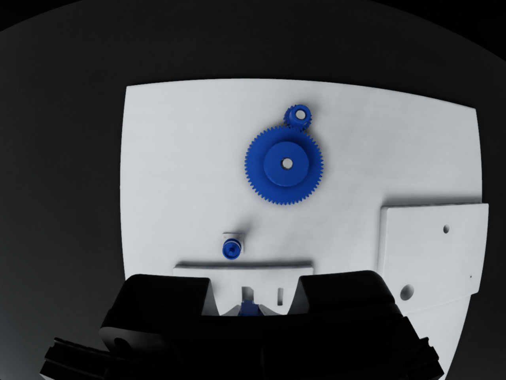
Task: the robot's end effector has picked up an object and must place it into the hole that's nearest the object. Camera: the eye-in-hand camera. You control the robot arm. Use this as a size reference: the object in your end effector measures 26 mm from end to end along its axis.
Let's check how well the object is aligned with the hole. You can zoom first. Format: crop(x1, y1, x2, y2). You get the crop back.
crop(200, 240, 300, 340)
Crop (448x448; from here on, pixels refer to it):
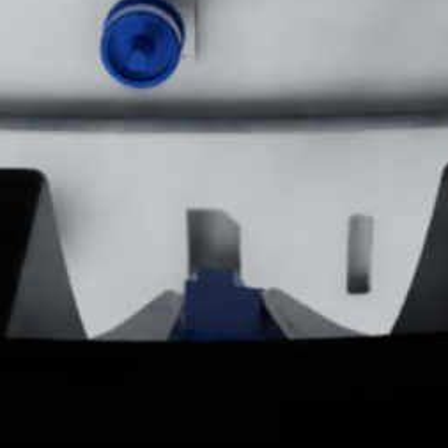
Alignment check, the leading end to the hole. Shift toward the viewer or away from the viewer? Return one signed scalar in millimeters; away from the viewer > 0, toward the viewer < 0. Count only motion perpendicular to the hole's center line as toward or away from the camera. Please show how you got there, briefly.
Leading end at [214, 313], hole at [214, 254]
Gap along the axis ≈ 29.7 mm
Pushed straight in, it lands at [213, 242]
Its miss has a component of 11.7 px toward the viewer
Scale that way ≈ 4.82 px/mm
Offset = 11.7 / 4.82 = 2.4 mm
Final answer: 2.4
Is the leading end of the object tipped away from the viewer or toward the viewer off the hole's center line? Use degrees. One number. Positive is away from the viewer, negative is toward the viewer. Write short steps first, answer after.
If it were straight, the object would be seen about 27° from end-on
It's seen about 28° from end-on
Its rear end leans 28 - 27 = 1° away from the viewer, so its leading end points toward the viewer
Final answer: -1
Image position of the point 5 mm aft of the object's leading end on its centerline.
[214, 327]
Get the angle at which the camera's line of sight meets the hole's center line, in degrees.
24
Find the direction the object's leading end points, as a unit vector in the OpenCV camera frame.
[-0.03, -0.01, 1.00]
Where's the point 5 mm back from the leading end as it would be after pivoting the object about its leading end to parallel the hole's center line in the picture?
[214, 327]
